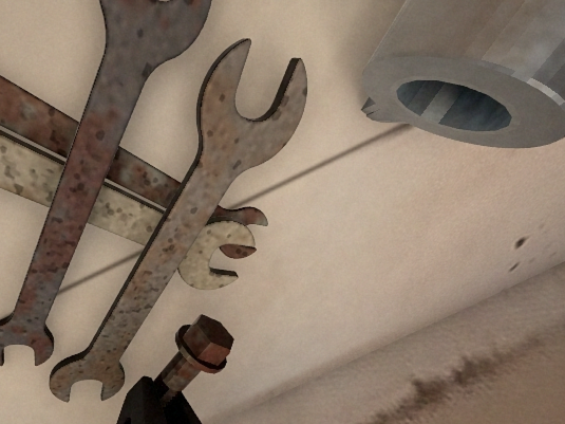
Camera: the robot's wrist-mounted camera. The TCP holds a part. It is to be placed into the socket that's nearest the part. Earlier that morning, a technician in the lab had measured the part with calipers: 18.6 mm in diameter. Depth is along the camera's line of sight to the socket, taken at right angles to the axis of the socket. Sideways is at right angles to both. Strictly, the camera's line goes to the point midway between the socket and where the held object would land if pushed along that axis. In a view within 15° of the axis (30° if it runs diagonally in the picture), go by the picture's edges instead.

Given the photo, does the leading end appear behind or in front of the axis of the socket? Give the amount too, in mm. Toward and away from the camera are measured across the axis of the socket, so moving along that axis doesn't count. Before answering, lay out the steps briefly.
Leading end at [215, 331], socket at [448, 107]
Gap along the axis ≈ 72.6 mm
Pushed straight in, it lands at [387, 63]
Its miss has a component of 21.5 px toward the viewer
Scale that way ≈ 2.18 px/mm
Offset = 21.5 / 2.18 = 9.9 mm
Answer: in front, 9.9 mm
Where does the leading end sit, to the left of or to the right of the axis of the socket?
left
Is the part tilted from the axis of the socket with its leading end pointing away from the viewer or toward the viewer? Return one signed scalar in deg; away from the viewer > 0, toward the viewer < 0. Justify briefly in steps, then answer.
Leading end at [215, 331]
30 mm back along its center line: [166, 387]
If it were straight, that would be at [174, 395]
The difference has a component of 0.4 px away from the viewer
At about 1.81 px/mm, that's 0.4 / 1.81 = 0.2 mm
Its back end leans asin(0.2 / 30) = 0° that way
Answer: 0
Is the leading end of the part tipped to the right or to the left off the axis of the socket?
right
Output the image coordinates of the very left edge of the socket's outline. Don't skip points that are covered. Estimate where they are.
[397, 88]
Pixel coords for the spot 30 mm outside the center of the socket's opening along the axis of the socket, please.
[354, 230]
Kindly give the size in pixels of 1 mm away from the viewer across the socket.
2.2
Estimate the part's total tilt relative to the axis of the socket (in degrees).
8°
